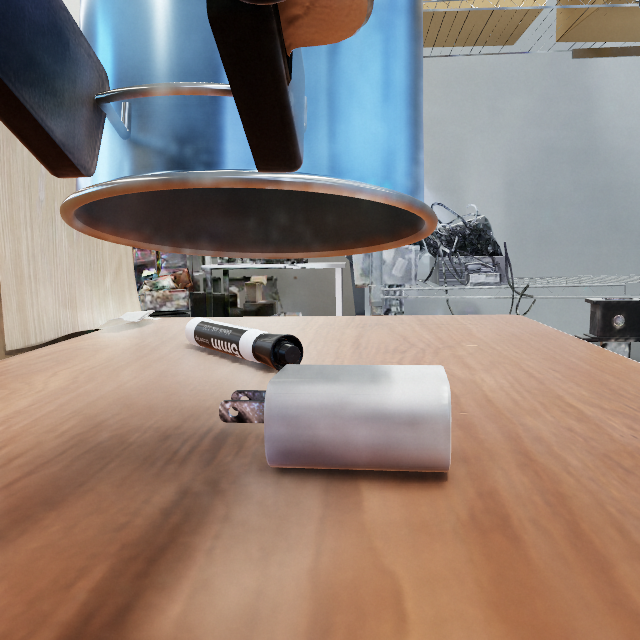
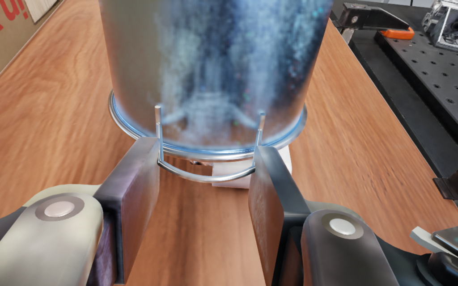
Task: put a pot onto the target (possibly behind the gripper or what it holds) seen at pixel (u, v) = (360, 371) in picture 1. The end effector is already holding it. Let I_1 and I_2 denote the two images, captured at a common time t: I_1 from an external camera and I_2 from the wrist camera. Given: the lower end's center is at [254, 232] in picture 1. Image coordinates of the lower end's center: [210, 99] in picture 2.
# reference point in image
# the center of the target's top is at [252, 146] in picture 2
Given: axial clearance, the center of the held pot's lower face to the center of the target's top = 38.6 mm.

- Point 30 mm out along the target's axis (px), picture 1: [359, 263]
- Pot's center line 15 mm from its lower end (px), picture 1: [255, 177]
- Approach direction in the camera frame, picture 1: [0.01, 0.99, 0.10]
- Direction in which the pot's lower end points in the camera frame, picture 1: [0.00, 1.00, -0.05]
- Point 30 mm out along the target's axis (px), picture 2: [261, 110]
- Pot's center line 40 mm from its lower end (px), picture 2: [216, 15]
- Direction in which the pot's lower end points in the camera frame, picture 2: [-0.10, 0.79, 0.61]
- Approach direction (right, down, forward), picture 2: [-0.10, 0.68, 0.73]
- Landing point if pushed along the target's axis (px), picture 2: [207, 149]
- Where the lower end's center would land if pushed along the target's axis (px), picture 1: [258, 374]
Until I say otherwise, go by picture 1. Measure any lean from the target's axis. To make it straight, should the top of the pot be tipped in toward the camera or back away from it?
It should be tipped 9 degrees in toward the camera.
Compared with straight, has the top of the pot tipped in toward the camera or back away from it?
It has tipped 9 degrees back away from the camera.
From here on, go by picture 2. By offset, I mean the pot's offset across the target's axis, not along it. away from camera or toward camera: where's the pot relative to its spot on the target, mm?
toward camera, 8 mm
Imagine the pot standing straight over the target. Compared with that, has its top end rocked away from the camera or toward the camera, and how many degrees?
Away from the camera, 9 degrees.
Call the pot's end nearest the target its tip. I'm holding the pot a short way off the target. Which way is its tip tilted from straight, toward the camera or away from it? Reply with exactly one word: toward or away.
toward
